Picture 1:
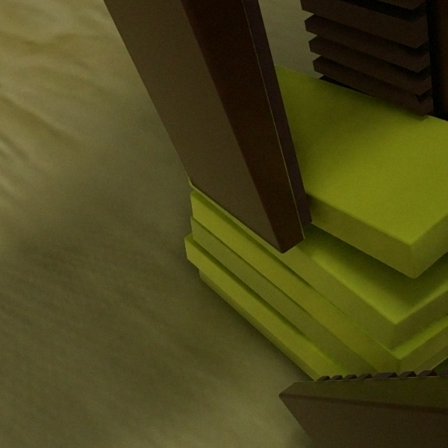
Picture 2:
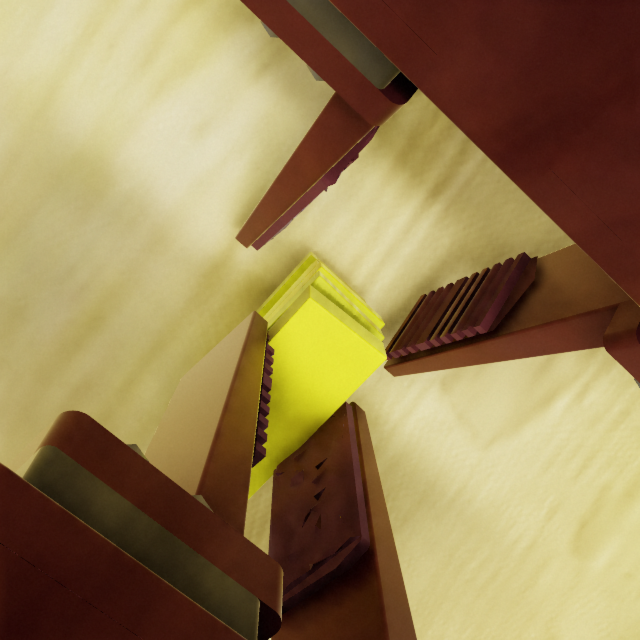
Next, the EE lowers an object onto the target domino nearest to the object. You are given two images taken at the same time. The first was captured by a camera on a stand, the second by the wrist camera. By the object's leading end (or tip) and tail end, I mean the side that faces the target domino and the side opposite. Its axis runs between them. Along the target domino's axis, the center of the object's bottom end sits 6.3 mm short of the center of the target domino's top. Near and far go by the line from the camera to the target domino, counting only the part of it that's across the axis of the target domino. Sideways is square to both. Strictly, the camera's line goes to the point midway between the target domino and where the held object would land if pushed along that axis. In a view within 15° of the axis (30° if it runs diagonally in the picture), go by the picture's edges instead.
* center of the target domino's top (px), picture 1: (323, 197)
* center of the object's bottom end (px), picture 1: (324, 166)
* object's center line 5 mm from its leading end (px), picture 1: (319, 144)
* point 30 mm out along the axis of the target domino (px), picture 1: (332, 48)
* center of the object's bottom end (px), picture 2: (276, 389)
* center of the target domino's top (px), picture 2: (281, 379)
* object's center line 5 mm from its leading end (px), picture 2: (276, 401)
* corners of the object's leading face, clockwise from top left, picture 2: (309, 283), (383, 342), (248, 482), (175, 433)
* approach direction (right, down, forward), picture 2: [-0.04, -0.23, 0.97]
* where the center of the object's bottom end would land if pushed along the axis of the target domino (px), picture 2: (277, 379)
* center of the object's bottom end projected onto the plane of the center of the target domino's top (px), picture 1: (323, 193)
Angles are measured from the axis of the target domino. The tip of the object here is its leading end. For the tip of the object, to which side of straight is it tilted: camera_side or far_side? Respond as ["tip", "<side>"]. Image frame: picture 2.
["tip", "camera_side"]
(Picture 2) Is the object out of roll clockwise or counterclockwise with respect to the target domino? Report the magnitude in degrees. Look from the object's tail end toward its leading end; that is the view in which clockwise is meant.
counterclockwise, 4.0°
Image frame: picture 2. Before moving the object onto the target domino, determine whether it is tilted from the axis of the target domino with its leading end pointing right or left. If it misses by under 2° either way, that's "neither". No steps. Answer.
neither
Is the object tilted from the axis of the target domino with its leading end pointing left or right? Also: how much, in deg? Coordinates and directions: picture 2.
right, 0.3°
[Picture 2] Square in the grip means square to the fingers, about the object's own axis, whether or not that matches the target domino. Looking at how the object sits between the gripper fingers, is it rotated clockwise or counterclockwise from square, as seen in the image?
Counterclockwise
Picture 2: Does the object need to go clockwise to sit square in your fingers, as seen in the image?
Yes
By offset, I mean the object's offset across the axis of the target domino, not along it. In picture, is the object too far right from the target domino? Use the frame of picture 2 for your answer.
No
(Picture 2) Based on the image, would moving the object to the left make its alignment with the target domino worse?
Yes
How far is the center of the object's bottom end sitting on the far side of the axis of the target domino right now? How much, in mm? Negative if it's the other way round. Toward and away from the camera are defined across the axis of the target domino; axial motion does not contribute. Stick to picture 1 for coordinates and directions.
1
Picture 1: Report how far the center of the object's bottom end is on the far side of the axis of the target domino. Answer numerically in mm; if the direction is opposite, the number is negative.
1
